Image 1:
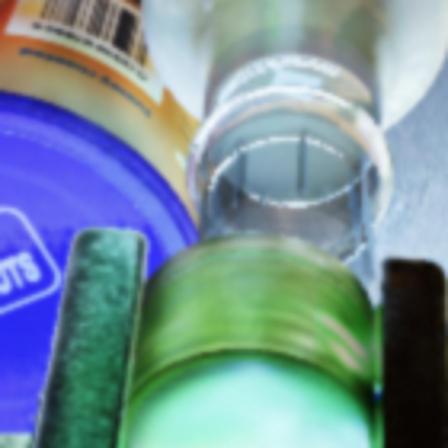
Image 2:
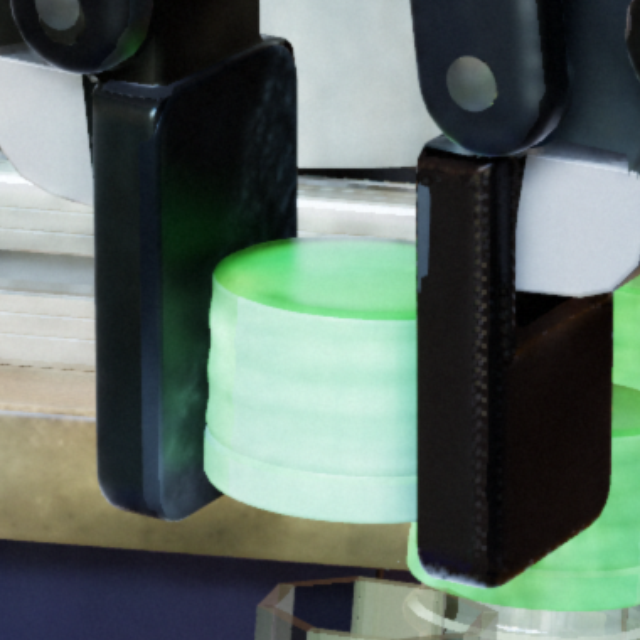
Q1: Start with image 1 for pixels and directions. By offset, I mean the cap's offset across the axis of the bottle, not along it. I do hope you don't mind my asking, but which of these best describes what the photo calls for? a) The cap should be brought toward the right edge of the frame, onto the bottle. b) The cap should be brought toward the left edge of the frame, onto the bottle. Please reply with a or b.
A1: a

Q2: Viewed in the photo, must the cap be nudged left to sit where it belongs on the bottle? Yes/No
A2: No

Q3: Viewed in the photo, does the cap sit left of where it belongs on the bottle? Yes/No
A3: Yes

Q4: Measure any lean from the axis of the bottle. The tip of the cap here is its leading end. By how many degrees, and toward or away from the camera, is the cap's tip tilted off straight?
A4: 4 degrees, toward the camera.
